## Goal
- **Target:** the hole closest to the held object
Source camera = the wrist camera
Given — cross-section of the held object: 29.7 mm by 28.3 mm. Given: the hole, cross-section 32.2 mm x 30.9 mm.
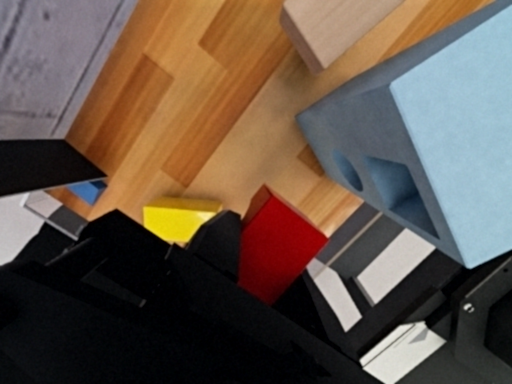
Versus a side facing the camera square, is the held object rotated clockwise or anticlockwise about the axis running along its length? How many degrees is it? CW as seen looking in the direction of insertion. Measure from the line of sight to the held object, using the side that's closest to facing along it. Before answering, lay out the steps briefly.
Across its leading end, its midline runs from (267, 187) to (317, 227)
Square to the camera, that would run from (267, 186) to (320, 230)
So it's rolled about 21° clockwise
Answer: clockwise, 21°
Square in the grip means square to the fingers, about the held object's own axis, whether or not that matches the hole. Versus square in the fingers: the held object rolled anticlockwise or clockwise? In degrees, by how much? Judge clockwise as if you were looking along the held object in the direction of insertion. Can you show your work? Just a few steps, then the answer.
Across its leading end, its midline runs from (267, 187) to (317, 227)
Square in the fingers, that would run from (267, 187) to (318, 227)
So it's rolled about 1° clockwise
Answer: clockwise, 1°
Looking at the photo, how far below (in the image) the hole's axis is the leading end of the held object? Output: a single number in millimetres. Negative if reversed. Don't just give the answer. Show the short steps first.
Leading end at (293, 207), hole at (395, 191)
Gap along the axis ≈ 38.0 mm
Pushed straight in, it lands at (372, 160)
Its miss has a component of 38.6 px toward the top of the picture
Scale that way ≈ 2.54 px/mm
Offset = 38.6 / 2.54 = 15.2 mm
Answer: -15.2
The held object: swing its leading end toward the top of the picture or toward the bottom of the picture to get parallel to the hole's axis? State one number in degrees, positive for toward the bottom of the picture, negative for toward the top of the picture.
19
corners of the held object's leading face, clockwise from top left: (263, 182), (307, 217), (331, 240), (272, 194)
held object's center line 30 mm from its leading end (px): (251, 257)
